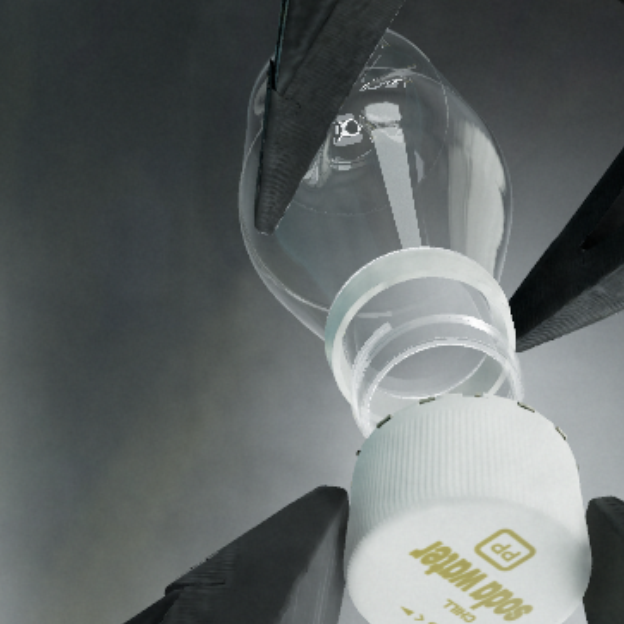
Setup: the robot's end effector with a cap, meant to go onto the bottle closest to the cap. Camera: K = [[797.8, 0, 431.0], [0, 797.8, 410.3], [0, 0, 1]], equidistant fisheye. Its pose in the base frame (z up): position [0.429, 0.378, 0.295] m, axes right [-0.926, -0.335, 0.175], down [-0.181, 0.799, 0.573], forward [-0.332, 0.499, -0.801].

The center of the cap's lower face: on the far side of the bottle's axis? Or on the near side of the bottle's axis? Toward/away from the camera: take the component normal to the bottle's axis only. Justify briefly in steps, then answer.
Leading end at x=465, y=483, bottle at x=443, y=409
Gap along the axis ≈ 14.1 mm
Pushed straight on, it lands at x=445, y=422
Its miss has a component of 12.9 px to the far side
Scale that way ≈ 5.39 px/mm
Offset = 12.9 / 5.39 = 2.4 mm
Final answer: Far side

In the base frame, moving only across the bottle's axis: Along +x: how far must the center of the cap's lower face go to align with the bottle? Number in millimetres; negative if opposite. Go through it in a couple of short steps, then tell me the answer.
Move right ≈ 0.3 mm, along [-0.82, -0.57, 0.00]
Move to the far side ≈ -2.4 mm, along [-0.57, 0.82, 0.00]
x: 0.3 × -0.82 + -2.4 × -0.57 = 1.1 mm
Final answer: 1.1

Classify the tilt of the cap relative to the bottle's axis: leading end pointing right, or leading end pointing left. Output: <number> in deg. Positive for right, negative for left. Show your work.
Leading end at x=465, y=483
10 mm back along its center line: x=466, y=536
If it were straight, that would be at x=481, y=534
The difference has a component of 14.8 px left
At about 7.99 px/mm, that's 14.8 / 7.99 = 1.9 mm
Its rear end leans asin(1.9 / 10) = 11° that way, so its leading end points right
Final answer: 11

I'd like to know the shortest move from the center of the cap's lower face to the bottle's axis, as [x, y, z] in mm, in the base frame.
[1.2, -2.1, 0.0]

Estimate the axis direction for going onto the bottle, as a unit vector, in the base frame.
[0.00, 0.00, -1.00]

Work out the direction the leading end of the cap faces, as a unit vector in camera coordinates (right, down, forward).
[0.01, -0.60, 0.80]

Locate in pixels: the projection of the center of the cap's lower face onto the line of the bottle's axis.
x=463, y=470
